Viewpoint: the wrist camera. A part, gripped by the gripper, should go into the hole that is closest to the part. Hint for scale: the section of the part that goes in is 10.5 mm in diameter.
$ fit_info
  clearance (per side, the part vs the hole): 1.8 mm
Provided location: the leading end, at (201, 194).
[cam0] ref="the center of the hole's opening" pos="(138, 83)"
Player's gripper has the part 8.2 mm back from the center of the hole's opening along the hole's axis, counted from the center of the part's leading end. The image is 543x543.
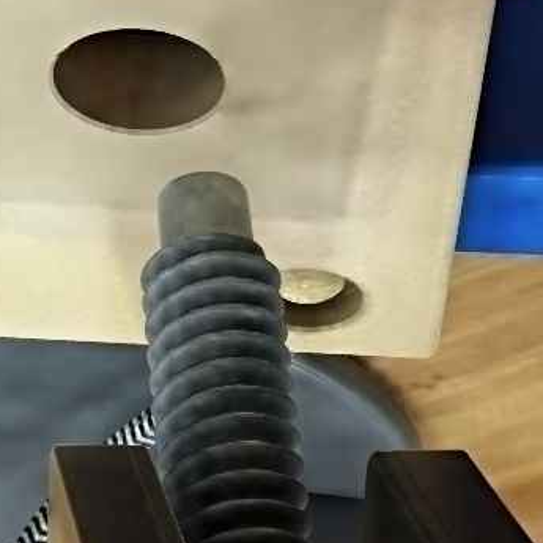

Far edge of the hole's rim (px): (135, 133)
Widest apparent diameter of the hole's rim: 172 px
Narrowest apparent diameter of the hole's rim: 101 px
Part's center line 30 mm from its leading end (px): (236, 522)
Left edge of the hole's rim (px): (52, 77)
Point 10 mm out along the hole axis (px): (129, 184)
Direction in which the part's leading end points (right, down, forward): [-0.02, -0.85, 0.53]
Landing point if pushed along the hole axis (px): (207, 112)
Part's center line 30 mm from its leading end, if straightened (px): (177, 526)
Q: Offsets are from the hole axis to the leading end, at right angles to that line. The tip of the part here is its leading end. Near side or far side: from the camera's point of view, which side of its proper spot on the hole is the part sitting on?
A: Far side
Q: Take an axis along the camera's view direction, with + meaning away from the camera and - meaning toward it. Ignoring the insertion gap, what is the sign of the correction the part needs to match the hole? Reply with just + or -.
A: -
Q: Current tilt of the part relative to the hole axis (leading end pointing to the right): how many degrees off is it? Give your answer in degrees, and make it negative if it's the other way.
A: -8
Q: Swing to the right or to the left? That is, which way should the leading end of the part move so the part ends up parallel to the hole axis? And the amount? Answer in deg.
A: Right, 8°
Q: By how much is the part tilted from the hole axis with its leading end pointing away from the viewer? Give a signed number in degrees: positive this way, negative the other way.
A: 2
